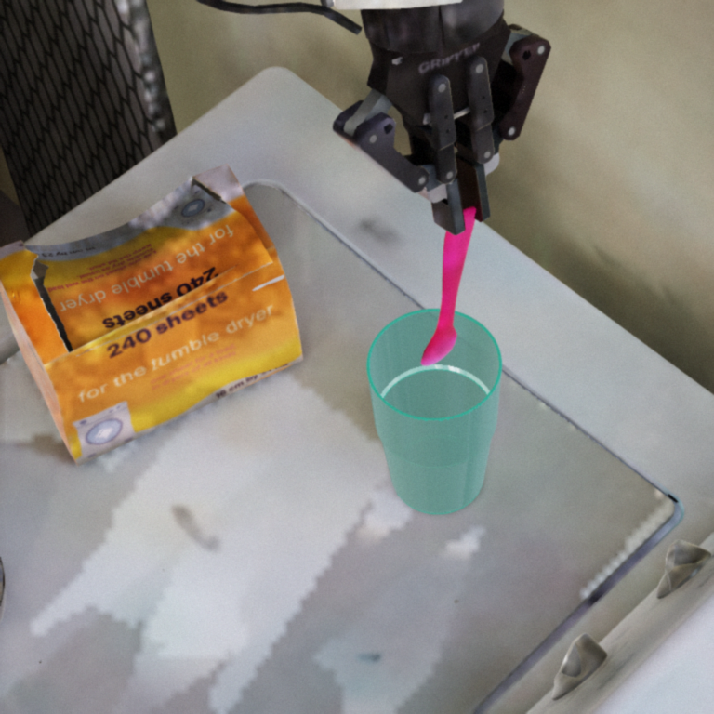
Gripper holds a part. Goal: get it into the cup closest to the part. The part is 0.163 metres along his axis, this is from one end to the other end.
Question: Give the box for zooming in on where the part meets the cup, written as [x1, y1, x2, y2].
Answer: [340, 200, 580, 440]
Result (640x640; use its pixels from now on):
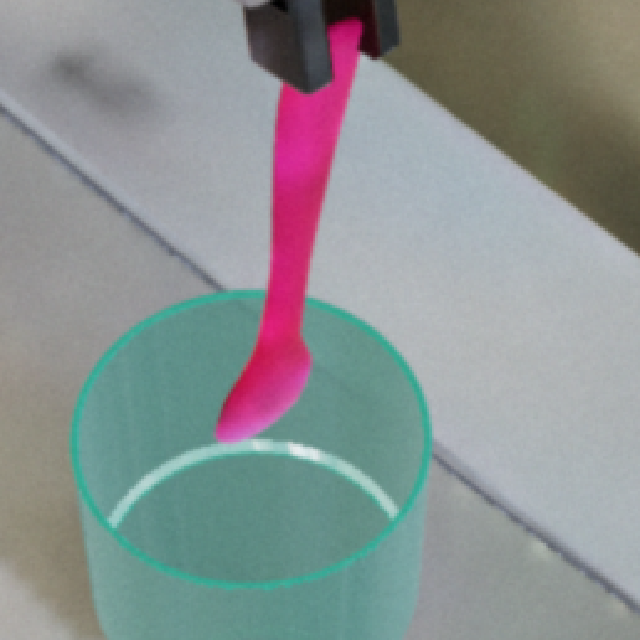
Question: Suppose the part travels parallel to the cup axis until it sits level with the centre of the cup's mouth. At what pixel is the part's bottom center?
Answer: (250,435)
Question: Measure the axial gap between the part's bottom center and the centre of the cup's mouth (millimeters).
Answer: 1.0 mm
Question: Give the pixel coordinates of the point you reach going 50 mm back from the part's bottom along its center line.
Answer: (272,321)
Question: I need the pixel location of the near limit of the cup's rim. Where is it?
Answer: (256,582)
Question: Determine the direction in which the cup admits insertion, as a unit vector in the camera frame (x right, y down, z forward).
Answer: [0.06, 0.56, 0.83]
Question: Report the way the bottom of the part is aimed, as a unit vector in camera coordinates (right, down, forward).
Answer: [-0.07, 0.52, 0.85]
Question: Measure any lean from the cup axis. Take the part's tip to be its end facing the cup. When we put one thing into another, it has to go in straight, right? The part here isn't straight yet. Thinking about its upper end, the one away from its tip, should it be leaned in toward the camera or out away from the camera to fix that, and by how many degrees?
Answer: Out away from the camera, 2.8 degrees.
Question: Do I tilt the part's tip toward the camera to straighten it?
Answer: Yes.
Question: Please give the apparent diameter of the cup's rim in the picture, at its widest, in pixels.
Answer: 346 px
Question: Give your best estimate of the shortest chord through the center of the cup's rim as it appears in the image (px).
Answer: 285 px
